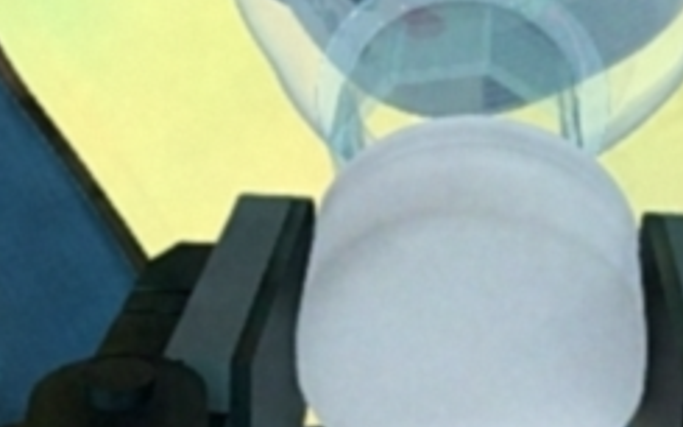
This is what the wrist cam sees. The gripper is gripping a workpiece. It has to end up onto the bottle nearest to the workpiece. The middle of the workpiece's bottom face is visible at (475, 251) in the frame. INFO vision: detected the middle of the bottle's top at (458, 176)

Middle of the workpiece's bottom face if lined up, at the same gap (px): (455, 212)
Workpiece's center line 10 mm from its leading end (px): (472, 319)
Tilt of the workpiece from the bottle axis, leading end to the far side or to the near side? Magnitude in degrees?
5° to the near side
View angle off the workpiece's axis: 38°
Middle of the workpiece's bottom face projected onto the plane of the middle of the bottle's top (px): (477, 214)
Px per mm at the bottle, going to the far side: 8.6
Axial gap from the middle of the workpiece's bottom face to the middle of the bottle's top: 6.9 mm
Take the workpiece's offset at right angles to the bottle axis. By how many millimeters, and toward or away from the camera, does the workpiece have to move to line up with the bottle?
4.3 mm toward the camera.
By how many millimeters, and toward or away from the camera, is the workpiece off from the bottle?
4.3 mm away from the camera.
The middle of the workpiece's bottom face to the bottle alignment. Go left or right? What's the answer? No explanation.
Left
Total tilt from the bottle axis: 5°
